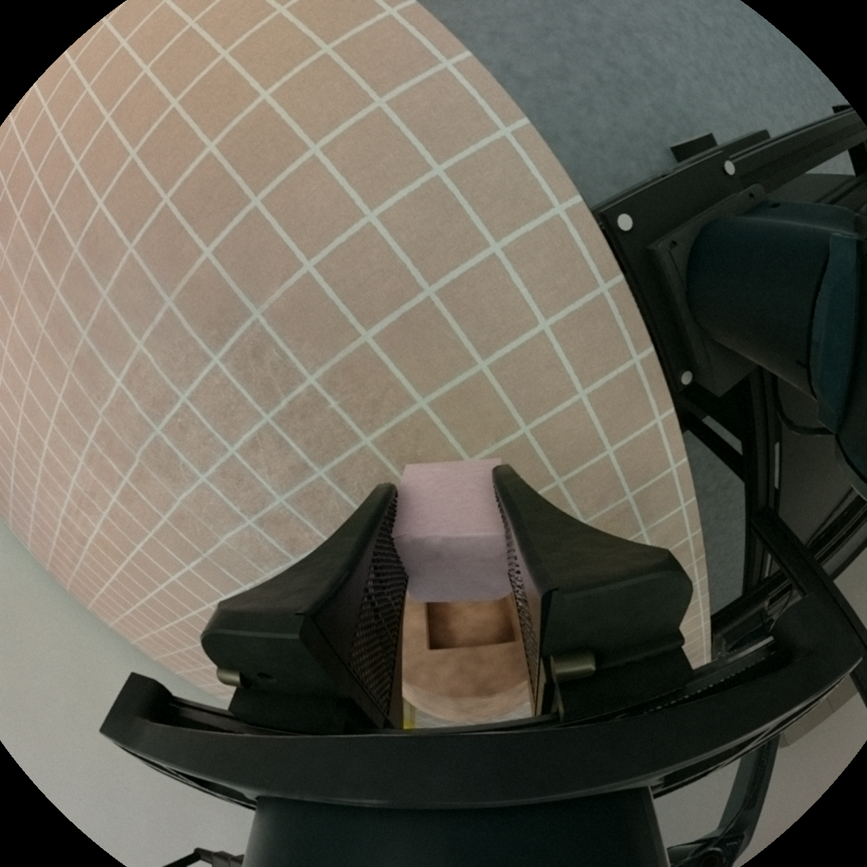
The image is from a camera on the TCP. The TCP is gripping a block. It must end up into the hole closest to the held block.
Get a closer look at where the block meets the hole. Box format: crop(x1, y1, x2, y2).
crop(350, 460, 590, 700)
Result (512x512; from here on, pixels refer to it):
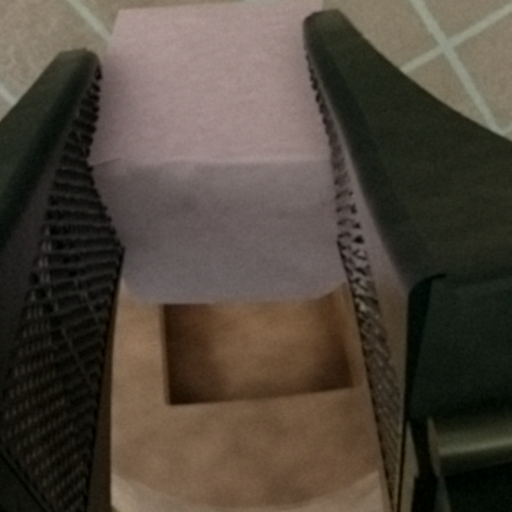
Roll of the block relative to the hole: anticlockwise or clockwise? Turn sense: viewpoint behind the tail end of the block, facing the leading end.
clockwise
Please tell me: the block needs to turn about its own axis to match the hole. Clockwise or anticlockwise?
anticlockwise
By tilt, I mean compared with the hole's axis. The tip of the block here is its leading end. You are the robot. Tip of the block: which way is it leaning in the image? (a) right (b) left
a
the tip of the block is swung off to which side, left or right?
right
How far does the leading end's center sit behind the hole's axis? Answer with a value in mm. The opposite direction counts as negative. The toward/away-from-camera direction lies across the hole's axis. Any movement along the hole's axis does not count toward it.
+0.1
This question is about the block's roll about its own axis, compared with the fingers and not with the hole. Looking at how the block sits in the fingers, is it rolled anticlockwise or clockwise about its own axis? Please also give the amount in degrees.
clockwise, 8°
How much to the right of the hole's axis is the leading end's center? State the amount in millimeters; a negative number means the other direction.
-0.2
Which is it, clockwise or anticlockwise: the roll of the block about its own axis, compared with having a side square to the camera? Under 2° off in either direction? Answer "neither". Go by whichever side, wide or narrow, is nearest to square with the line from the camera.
clockwise
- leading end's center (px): (244, 219)
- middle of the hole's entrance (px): (251, 315)
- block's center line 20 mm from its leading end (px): (225, 133)
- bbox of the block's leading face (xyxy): [122, 140, 351, 305]
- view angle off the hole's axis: 34°
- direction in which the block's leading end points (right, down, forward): [0.20, 0.87, 0.45]
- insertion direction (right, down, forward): [0.10, 0.87, 0.48]
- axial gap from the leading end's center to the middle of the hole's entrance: 29.4 mm
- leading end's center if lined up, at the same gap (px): (245, 219)
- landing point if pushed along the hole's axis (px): (250, 315)
